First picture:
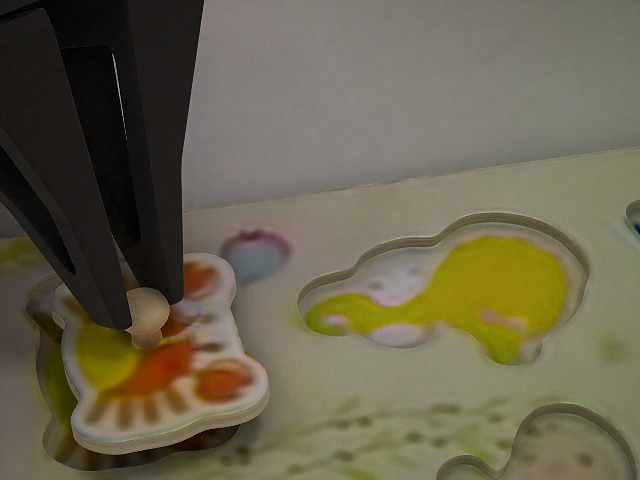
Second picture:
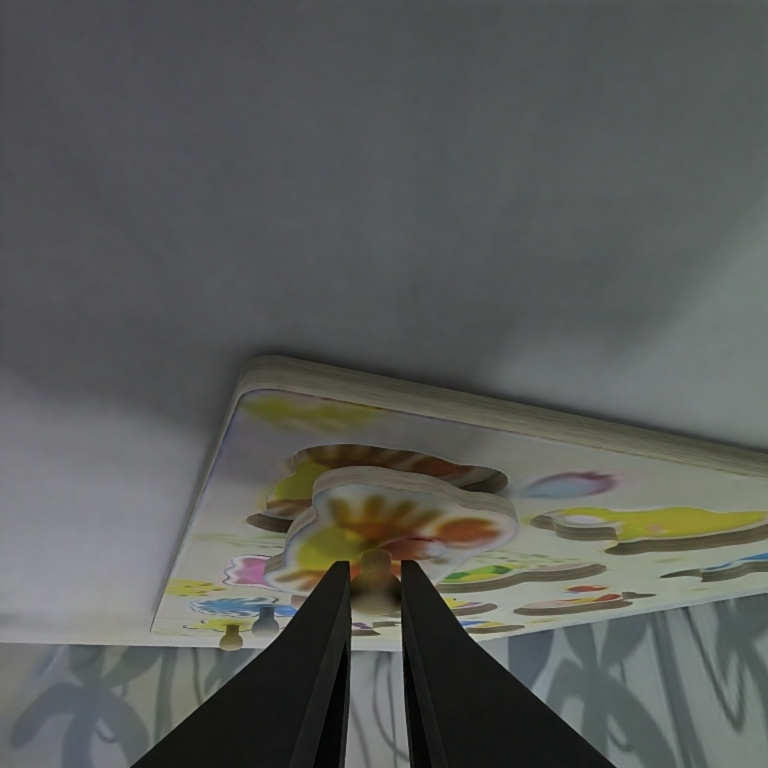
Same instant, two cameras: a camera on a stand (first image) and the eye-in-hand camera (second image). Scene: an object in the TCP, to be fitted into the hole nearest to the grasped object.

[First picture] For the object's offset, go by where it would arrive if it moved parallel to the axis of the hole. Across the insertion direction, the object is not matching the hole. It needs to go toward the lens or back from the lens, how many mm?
Back from the lens, 4.1 mm.
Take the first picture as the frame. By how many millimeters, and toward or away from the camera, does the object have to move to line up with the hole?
4.1 mm away from the camera.
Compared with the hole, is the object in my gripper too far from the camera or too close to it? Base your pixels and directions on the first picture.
It's too close to the camera.
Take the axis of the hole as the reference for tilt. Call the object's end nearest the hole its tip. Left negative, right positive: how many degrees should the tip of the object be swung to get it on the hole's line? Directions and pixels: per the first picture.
-6°
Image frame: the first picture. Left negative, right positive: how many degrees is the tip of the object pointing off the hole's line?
6°
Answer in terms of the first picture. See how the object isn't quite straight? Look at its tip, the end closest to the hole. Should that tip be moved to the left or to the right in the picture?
Left
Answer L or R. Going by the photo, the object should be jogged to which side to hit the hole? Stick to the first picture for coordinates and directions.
L
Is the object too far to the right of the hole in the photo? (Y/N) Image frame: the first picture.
Y
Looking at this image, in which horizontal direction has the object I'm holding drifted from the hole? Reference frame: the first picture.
To the right.
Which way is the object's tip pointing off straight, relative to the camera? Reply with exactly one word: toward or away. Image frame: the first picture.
toward
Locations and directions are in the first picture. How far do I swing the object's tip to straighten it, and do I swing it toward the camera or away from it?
9°, away from the camera
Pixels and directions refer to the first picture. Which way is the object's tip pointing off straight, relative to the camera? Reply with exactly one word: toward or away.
toward
